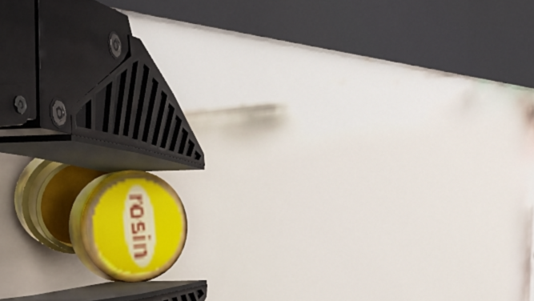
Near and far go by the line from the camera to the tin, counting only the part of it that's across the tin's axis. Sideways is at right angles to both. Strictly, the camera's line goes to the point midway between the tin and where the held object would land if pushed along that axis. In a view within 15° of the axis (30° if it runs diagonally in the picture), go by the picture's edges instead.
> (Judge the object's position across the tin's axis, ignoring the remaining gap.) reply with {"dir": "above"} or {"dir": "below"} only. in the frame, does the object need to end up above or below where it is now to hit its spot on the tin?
{"dir": "above"}
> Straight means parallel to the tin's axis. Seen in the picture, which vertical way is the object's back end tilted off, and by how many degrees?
Up, 13°
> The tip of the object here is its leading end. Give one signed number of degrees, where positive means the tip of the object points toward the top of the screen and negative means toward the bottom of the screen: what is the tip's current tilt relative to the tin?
-13
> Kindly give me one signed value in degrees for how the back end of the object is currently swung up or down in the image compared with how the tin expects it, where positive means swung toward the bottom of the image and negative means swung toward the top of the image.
-13°
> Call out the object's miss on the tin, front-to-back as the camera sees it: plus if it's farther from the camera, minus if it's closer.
+7 mm
